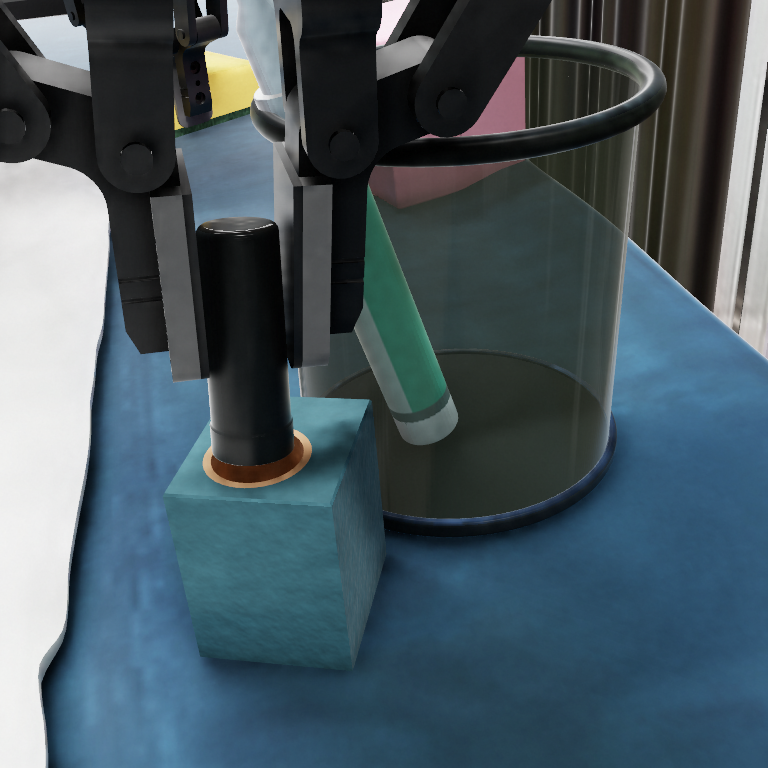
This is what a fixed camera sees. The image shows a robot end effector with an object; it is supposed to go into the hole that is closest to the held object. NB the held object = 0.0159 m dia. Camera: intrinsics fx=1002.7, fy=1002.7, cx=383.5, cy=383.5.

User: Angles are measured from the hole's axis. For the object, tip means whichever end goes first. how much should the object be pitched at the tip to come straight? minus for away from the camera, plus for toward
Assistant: -9°
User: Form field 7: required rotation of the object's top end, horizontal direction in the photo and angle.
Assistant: Left, 5°
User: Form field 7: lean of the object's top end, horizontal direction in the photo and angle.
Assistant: Right, 5°
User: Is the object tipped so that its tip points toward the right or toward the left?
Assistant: Its tip points toward the left.
